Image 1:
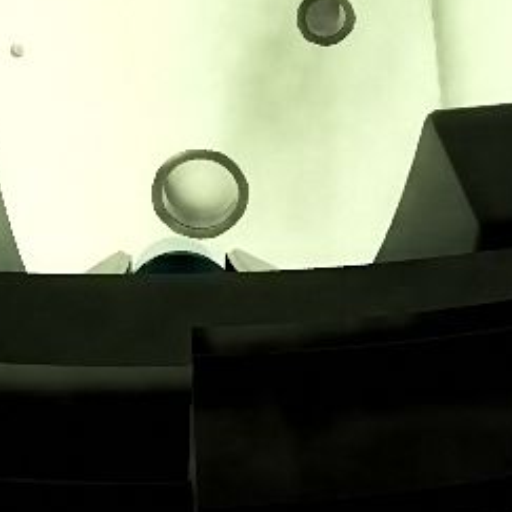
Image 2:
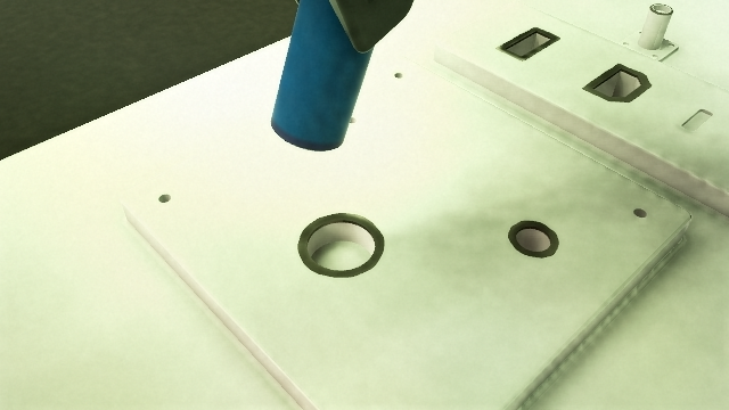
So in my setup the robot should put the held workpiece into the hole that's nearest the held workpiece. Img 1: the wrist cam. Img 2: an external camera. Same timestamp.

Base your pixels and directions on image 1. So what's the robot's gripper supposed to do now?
Swing the held workpiece's back end 18° away from the camera, pivoting on its leading end. Move the held workpiece 3.6 mm right and 5.6 mm toward the camera. Then push it straight in.
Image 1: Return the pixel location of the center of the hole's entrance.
(200, 194)
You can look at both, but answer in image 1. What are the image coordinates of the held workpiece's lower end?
(176, 276)
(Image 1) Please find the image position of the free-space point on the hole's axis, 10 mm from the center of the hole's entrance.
(199, 209)
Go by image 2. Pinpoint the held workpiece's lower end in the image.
(307, 131)
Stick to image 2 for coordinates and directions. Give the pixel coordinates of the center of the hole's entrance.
(341, 244)
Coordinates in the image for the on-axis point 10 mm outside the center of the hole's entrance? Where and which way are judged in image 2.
(340, 216)
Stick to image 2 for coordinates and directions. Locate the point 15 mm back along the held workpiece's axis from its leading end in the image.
(325, 68)
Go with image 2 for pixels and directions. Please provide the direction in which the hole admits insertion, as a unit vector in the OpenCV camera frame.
[-0.01, 0.72, 0.70]
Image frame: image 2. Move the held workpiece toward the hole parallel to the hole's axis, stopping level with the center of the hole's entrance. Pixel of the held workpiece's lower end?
(314, 244)
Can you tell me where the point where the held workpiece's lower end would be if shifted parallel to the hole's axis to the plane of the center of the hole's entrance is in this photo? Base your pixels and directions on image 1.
(182, 216)
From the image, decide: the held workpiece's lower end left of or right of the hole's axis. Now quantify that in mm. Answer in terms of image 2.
6.6 mm left
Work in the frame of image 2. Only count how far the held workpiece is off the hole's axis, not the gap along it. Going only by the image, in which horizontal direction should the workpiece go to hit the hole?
Rightward
